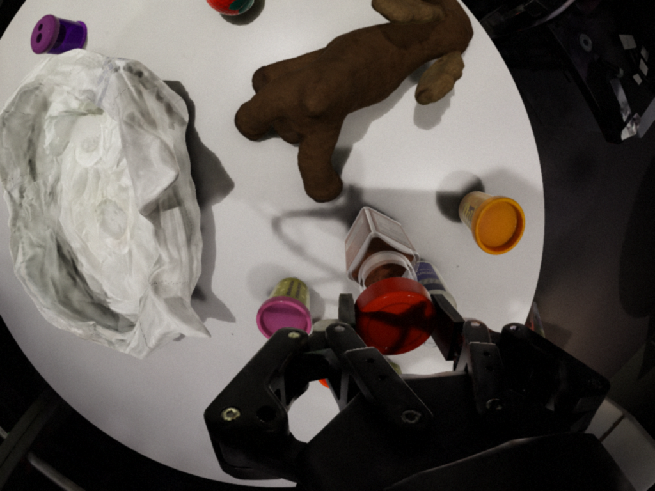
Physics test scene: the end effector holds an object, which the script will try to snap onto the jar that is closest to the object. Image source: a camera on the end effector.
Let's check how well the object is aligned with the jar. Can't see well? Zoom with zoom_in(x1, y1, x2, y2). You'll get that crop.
zoom_in(310, 230, 450, 370)
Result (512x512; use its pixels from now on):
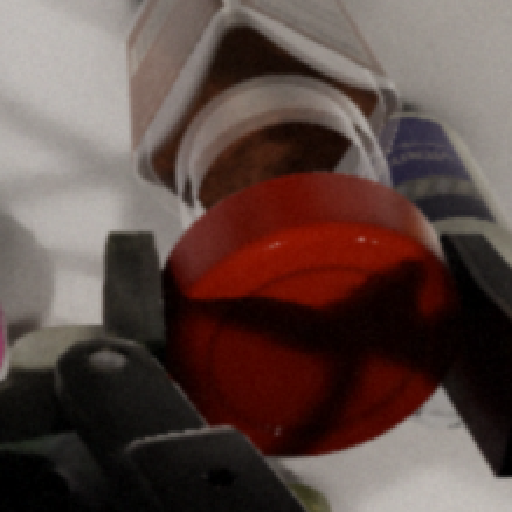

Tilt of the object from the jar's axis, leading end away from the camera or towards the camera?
Towards

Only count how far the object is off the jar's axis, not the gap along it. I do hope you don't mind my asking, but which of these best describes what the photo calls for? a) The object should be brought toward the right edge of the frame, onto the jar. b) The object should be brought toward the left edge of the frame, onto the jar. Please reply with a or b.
a

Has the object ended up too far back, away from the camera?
No

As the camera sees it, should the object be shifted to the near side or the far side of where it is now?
the far side

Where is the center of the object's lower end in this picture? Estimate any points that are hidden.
(301, 295)

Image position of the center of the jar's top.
(288, 206)

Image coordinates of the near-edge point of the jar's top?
(261, 112)

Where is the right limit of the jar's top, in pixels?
(391, 175)

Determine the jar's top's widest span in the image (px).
214 px

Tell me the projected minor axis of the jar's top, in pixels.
183 px

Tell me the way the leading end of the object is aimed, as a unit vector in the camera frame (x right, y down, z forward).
[0.02, -0.44, 0.90]

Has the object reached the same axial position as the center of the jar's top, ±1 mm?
No

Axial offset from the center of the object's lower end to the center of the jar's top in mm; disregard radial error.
32 mm

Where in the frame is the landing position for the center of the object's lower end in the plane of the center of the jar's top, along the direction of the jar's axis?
(274, 194)

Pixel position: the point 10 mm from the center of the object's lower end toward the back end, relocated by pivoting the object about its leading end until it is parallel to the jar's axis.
(311, 333)
